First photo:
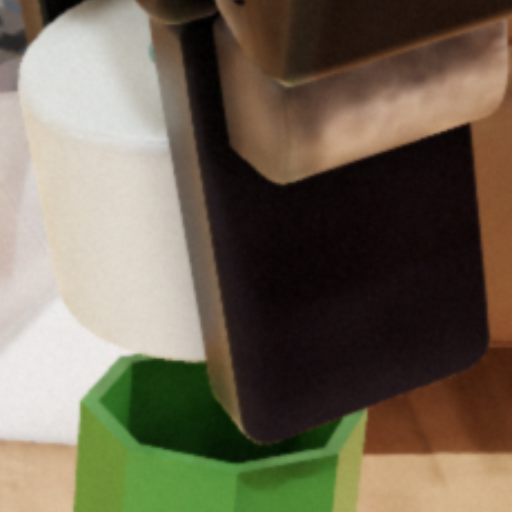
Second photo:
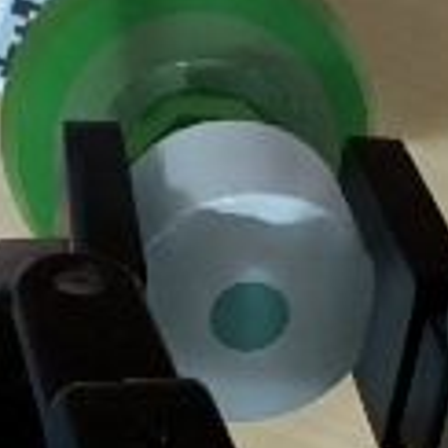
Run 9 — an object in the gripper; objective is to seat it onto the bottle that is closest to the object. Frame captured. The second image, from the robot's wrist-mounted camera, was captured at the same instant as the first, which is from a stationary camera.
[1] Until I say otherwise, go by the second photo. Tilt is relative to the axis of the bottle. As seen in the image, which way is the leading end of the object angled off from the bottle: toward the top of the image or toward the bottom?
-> top

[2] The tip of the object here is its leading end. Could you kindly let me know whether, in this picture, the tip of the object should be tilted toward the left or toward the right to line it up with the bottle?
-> The tip should be tilted toward the right.
